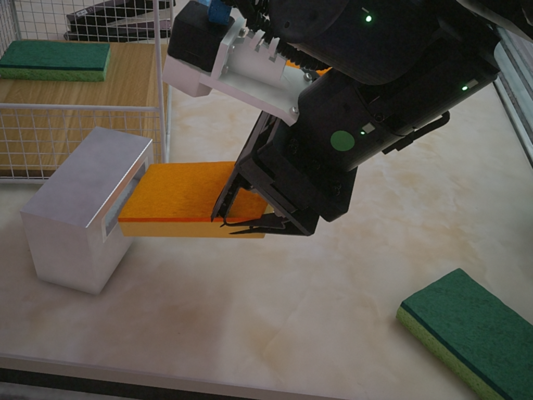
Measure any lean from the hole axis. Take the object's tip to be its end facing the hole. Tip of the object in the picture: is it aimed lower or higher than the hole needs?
lower
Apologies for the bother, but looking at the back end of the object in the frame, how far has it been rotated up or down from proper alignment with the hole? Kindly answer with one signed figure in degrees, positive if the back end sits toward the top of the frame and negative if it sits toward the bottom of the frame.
+12°
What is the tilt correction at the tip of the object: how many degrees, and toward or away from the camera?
10° toward the camera
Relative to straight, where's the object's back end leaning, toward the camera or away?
It's leaning toward the camera.
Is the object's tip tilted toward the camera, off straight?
No.
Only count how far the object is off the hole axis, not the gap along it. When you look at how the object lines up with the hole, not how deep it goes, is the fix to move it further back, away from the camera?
No
